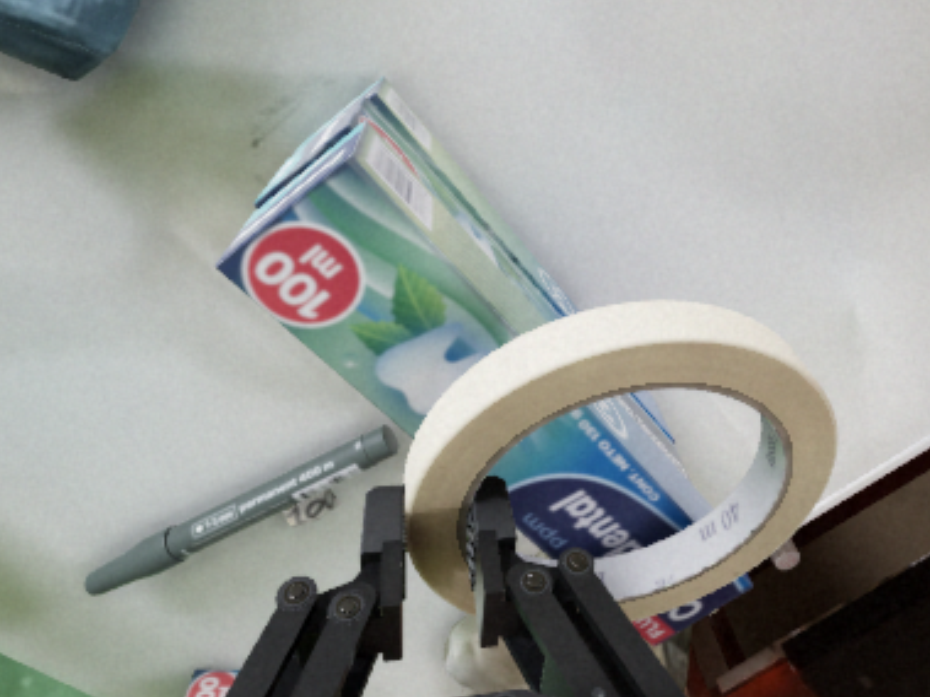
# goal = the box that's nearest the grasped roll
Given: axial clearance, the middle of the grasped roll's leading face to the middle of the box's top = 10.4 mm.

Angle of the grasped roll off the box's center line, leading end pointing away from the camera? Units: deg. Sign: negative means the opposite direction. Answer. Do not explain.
-8.6
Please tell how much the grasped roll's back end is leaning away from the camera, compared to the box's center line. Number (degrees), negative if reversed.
8.6
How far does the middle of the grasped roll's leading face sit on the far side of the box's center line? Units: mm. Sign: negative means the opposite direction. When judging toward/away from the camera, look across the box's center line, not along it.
-0.8
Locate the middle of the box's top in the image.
(539, 461)
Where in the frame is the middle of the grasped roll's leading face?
(615, 467)
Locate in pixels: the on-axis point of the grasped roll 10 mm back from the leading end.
(626, 499)
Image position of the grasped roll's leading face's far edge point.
(638, 575)
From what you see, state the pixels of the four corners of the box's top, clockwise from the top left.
(208, 268), (351, 152), (756, 587), (653, 649)
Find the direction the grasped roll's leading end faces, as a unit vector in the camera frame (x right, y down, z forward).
[-0.18, -0.55, 0.81]
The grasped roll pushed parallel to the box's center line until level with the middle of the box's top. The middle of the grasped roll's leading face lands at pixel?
(606, 440)
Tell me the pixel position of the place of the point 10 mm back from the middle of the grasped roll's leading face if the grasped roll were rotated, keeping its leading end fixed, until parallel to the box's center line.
(625, 495)
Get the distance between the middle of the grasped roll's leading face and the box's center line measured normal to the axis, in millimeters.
18.9 mm
